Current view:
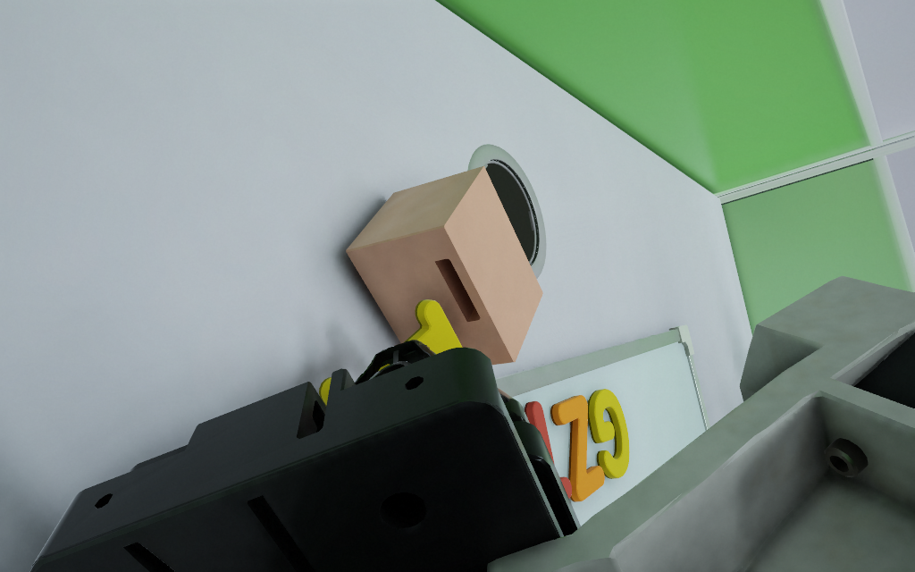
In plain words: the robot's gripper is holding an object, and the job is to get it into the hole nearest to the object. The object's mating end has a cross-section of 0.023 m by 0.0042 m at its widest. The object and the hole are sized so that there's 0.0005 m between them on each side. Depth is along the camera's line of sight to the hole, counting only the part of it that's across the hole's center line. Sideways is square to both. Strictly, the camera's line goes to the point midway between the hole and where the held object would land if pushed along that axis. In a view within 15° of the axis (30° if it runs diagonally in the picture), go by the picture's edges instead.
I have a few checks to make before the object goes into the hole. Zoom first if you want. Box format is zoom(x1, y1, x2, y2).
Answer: zoom(390, 230, 550, 390)
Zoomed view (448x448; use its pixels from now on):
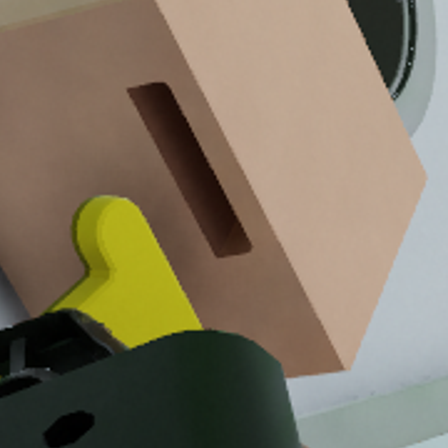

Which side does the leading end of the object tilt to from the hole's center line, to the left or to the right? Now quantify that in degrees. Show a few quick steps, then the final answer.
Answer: Leading end at [166, 271]
10 mm back along its center line: [104, 328]
If it were straight, that would be at [133, 333]
The difference has a component of 26.6 px to the left
At about 9.71 px/mm, that's 26.6 / 9.71 = 2.7 mm
Its tail end leans asin(2.7 / 10) = 16° that way, so its leading end points to the right
Answer: Right, 16 degrees

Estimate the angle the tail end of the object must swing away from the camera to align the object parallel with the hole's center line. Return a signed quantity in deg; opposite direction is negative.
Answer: -13

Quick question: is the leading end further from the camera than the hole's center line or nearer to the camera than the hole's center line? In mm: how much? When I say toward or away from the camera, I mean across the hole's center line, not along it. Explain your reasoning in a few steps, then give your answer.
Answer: Leading end at [166, 271], hole at [191, 171]
Gap along the axis ≈ 14.9 mm
Pushed straight in, it lands at [211, 188]
Its miss has a component of 5.0 px further from the camera
Scale that way ≈ 6.61 px/mm
Offset = 5.0 / 6.61 = 0.8 mm
Answer: Further, 0.8 mm
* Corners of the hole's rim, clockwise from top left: [125, 88], [165, 79], [255, 252], [216, 258]
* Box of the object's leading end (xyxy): [111, 188, 219, 353]
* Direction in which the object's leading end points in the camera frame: [0.63, -0.56, 0.54]
